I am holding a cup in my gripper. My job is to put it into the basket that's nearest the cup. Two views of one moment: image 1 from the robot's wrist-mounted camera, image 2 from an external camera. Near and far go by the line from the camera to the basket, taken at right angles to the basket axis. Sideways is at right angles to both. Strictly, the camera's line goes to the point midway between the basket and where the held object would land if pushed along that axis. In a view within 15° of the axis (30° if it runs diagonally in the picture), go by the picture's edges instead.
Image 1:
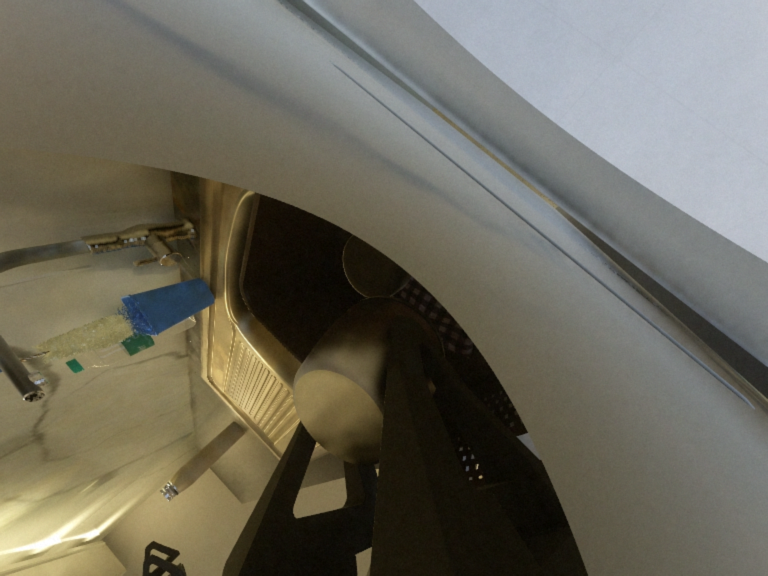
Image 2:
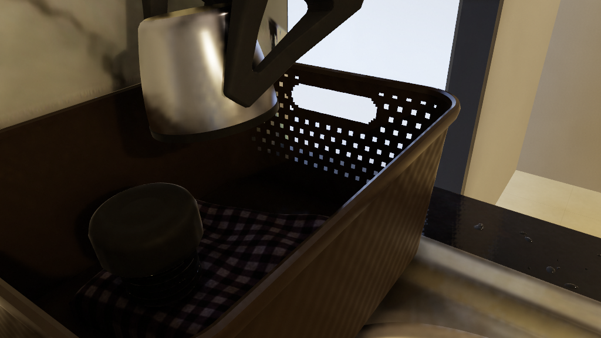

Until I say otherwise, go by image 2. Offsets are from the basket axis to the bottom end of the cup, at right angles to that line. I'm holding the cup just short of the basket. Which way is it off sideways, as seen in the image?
Right.

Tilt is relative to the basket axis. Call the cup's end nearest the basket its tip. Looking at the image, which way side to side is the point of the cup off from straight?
Right

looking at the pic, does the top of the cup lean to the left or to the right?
left

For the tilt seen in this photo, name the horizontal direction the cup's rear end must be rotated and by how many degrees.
Right, 8°

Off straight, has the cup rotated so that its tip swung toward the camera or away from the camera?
Toward the camera

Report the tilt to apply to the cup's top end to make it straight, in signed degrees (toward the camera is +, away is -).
+6°

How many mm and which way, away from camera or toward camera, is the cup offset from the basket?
2.8 mm away from the camera.
